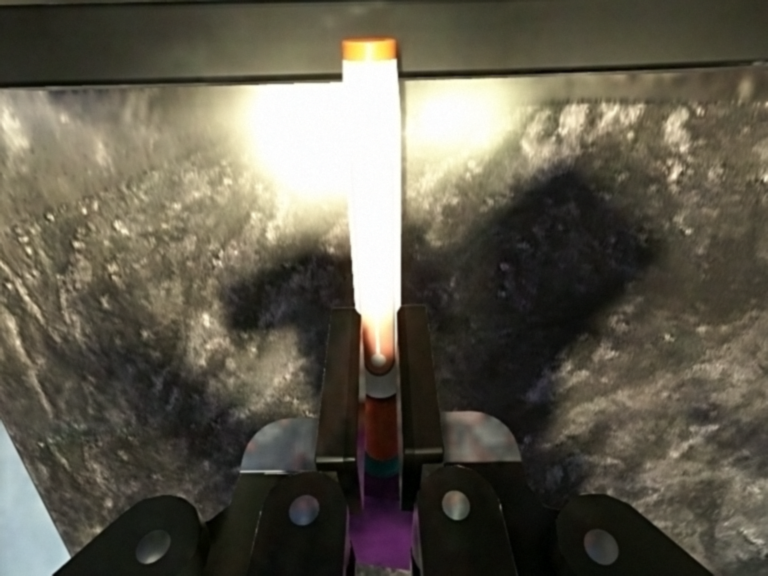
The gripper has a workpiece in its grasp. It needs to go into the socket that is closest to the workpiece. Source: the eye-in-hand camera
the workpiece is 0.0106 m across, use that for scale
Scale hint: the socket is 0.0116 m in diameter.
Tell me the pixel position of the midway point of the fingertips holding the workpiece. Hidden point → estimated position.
[379, 333]
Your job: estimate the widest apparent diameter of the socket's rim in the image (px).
42
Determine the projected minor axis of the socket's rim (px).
37
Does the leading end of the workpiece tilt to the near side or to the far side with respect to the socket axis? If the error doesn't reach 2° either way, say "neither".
neither
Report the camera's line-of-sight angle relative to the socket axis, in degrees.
34.0
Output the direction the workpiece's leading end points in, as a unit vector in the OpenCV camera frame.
[0.02, 0.84, 0.54]
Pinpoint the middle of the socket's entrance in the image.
[380, 454]
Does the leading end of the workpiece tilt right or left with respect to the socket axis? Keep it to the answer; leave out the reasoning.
Right
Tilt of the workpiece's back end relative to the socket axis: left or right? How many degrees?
10.9° left
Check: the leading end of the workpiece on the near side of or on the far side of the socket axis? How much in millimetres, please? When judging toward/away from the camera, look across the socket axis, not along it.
1.8 mm to the far side
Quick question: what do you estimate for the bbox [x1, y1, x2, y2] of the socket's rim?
[359, 436, 401, 474]
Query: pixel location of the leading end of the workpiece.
[382, 445]
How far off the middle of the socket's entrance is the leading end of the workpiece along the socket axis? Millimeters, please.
2.0 mm
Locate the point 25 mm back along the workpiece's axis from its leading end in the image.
[380, 379]
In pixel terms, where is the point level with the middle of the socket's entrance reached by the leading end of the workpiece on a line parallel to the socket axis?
[381, 449]
